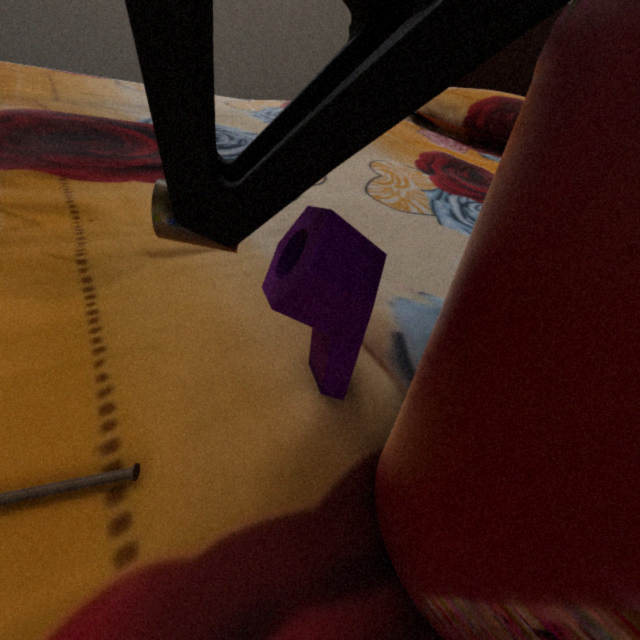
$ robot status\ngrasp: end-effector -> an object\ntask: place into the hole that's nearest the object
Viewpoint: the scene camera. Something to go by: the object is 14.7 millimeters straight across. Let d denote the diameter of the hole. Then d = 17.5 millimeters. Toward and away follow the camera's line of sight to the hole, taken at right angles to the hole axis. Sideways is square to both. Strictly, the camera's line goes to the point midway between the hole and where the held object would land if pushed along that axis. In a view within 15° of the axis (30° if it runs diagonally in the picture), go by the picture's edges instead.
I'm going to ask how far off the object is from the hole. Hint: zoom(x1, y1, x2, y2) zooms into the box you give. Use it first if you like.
zoom(130, 120, 330, 320)
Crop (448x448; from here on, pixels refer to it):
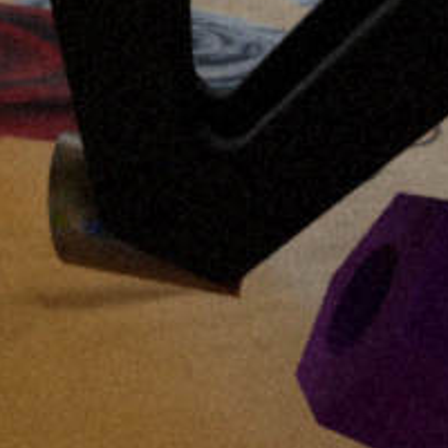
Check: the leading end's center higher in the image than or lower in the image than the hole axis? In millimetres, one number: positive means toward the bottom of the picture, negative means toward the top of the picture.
1.1
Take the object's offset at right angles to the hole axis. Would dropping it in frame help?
No
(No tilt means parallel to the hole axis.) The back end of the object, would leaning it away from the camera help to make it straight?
No
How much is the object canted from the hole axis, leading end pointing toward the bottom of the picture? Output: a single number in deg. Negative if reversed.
-19
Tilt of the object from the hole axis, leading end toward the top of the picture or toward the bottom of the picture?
up
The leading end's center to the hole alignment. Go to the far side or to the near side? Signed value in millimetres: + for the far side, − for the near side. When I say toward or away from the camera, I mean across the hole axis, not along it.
-3.4
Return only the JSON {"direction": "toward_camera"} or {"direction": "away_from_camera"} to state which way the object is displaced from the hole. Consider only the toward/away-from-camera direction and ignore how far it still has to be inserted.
{"direction": "away_from_camera"}
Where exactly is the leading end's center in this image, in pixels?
(245, 241)
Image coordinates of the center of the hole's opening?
(359, 299)
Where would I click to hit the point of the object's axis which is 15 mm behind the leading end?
(116, 211)
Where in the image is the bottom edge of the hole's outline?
(329, 354)
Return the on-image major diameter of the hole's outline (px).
127 px
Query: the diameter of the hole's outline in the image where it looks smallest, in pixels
41 px
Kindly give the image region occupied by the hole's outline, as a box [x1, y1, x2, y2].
[326, 243, 396, 356]
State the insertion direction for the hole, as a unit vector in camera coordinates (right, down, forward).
[0.77, 0.36, 0.52]
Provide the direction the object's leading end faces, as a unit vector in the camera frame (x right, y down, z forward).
[0.93, 0.11, 0.34]
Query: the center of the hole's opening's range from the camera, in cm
7.9 cm
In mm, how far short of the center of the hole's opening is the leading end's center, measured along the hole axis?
16.0 mm
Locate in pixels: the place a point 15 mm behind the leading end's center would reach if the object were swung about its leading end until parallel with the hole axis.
(124, 168)
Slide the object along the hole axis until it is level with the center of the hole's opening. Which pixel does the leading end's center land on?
(349, 303)
